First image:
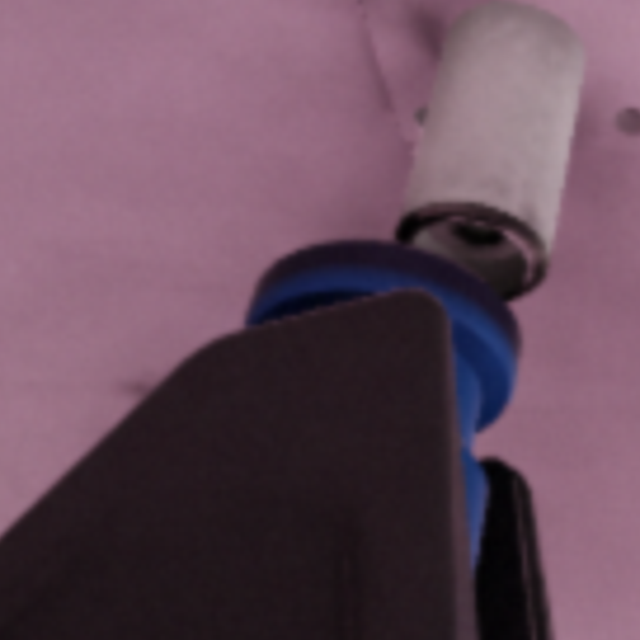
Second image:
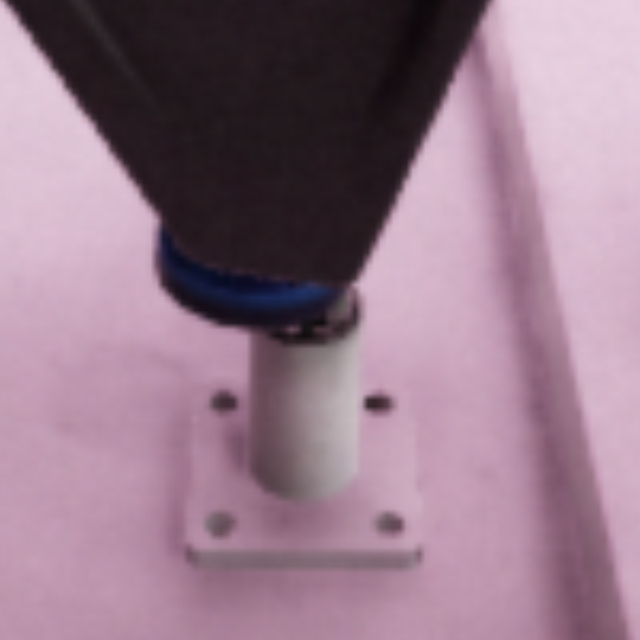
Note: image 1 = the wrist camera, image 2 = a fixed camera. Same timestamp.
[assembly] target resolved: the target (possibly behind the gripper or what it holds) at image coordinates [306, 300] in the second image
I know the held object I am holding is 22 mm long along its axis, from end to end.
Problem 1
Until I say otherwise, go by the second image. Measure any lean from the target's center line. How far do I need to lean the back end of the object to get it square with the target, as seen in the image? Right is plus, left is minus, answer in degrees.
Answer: -2°
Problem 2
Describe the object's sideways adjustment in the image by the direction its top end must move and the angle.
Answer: Left, 2°
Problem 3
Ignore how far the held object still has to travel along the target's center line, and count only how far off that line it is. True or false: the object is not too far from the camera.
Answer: True
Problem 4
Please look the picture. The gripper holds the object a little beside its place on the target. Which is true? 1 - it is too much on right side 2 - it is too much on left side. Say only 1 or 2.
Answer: 2
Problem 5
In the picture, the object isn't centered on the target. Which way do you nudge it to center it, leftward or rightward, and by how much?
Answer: Rightward, 3.9 mm
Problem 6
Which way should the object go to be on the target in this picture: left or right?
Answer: right
